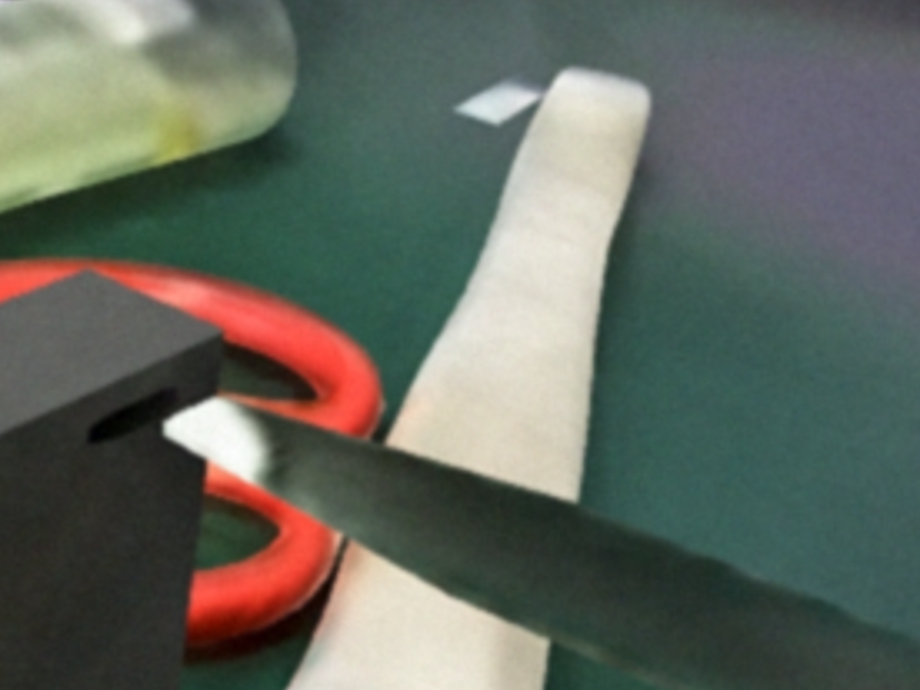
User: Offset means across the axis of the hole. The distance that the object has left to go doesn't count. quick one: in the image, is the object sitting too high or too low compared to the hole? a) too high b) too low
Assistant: a
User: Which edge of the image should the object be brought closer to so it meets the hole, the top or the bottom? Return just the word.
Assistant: bottom
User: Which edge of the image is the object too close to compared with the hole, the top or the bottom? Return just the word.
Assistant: top
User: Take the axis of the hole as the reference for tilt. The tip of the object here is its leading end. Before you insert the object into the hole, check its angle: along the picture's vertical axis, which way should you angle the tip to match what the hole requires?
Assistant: Up
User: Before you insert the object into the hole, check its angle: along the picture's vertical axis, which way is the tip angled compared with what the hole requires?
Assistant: Down
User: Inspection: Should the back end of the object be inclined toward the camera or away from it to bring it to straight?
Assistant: The back end should be inclined 2° away from the camera.
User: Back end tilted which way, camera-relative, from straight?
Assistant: Toward the camera.
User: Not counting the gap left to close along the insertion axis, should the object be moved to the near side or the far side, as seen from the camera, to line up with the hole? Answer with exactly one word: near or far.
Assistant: near
